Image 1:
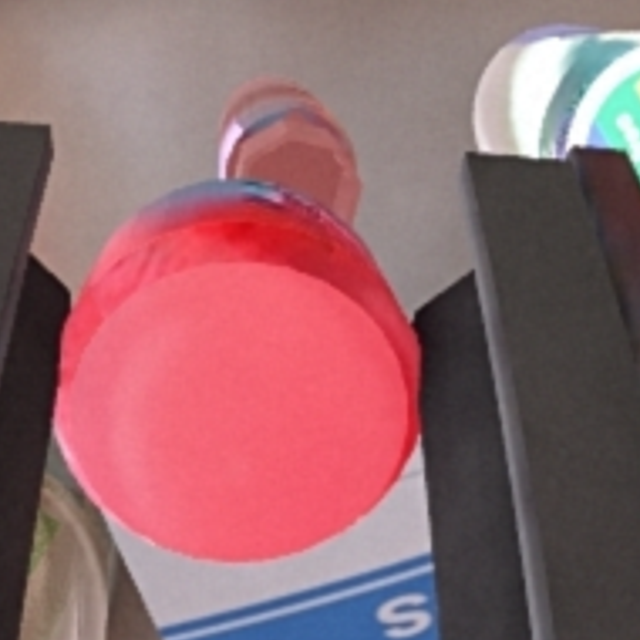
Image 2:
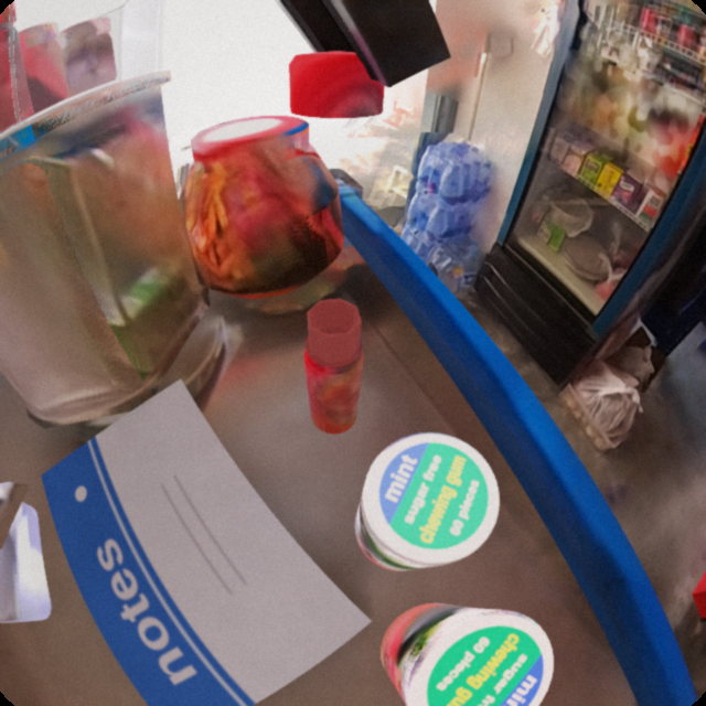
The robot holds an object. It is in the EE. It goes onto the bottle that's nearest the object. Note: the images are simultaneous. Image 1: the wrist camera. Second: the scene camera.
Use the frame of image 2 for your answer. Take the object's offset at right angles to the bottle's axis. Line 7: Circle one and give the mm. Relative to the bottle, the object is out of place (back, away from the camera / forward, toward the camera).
Back, away from the camera, 13.5 mm
